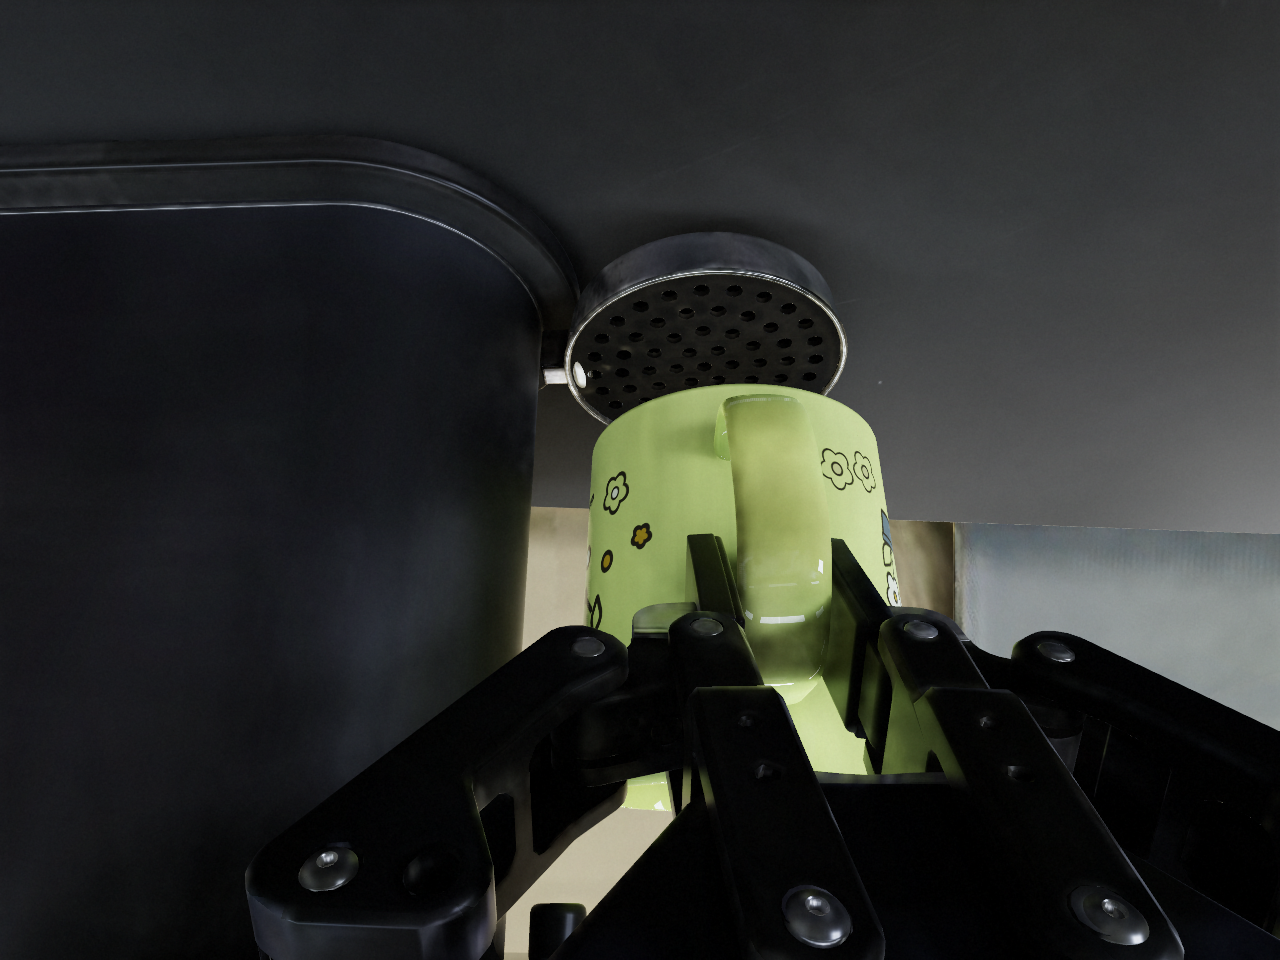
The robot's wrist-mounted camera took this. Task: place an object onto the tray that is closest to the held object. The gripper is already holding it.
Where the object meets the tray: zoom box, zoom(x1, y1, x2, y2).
zoom(430, 190, 1040, 800)
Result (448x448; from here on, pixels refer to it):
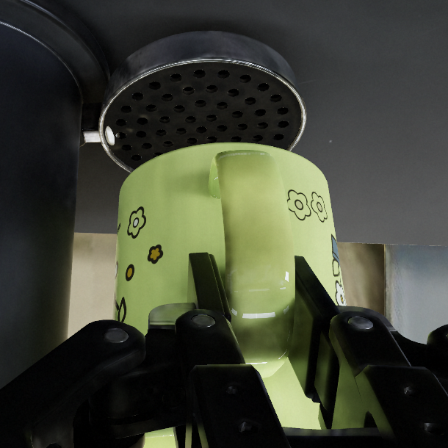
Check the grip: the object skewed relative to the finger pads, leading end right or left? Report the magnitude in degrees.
1° right
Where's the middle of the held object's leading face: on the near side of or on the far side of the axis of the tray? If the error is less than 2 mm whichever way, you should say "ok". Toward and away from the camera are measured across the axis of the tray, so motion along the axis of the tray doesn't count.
ok
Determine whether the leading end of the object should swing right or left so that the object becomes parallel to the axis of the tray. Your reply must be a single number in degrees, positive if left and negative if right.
1
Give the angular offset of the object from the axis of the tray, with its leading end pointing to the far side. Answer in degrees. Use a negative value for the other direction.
-2
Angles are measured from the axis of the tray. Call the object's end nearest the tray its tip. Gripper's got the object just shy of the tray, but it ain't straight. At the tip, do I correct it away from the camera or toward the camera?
Away
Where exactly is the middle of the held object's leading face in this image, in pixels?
(221, 196)
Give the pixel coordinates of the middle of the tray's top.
(193, 133)
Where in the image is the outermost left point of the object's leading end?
(120, 200)
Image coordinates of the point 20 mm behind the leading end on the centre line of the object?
(223, 242)
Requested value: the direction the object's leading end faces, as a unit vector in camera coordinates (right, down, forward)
[0.01, -0.90, 0.45]
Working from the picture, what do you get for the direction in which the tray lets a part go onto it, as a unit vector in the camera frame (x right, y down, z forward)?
[-0.01, -0.88, 0.48]
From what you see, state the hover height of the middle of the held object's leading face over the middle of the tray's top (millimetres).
33.3
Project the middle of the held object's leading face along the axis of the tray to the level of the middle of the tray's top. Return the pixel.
(217, 130)
